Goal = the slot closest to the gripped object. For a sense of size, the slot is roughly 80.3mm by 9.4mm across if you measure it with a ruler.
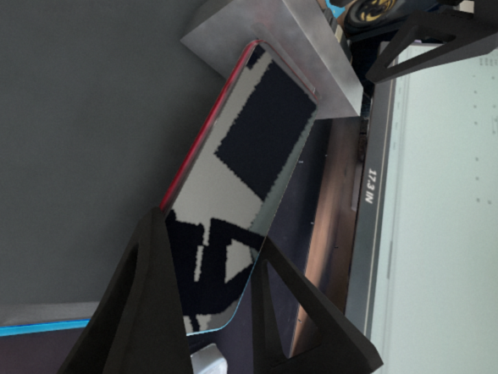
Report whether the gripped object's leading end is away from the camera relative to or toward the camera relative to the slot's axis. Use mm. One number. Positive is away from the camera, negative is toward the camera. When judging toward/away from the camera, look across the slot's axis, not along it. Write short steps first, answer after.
Leading end at (292, 72), slot at (291, 68)
Gap along the axis ≈ 1.4 mm
Pushed straight in, it lands at (293, 71)
Its miss has a component of 2.3 px away from the camera
Scale that way ≈ 0.95 px/mm
Offset = 2.3 / 0.95 = 2.4 mm
Answer: 2.4
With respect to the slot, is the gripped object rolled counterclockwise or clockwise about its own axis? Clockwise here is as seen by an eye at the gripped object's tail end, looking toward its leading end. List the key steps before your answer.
Across its leading end, its midline runs from (262, 38) to (315, 98)
Matched to the slot, that would run from (263, 38) to (314, 98)
So it's rolled about 2° counterclockwise
Answer: counterclockwise
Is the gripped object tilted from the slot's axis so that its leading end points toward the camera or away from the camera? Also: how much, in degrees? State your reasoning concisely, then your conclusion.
If it were straight, the gripped object would be seen about 53° from end-on
It's seen about 61° from end-on
Its tail end leans 61 - 53 = 8° away from the camera, so its leading end points toward the camera
Answer: 8 degrees toward
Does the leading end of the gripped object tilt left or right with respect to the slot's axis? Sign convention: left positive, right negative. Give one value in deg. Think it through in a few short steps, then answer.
Leading end at (292, 72)
50 mm back along its center line: (263, 138)
If it were straight, that would be at (275, 139)
The difference has a component of 11.8 px left
At about 1.61 px/mm, that's 11.8 / 1.61 = 7.3 mm
Its tail end leans asin(7.3 / 50) = 8° that way, so its leading end points right
Answer: -8
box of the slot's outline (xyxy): [248, 20, 323, 100]
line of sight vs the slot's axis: 52 degrees
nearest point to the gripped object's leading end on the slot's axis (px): (291, 70)
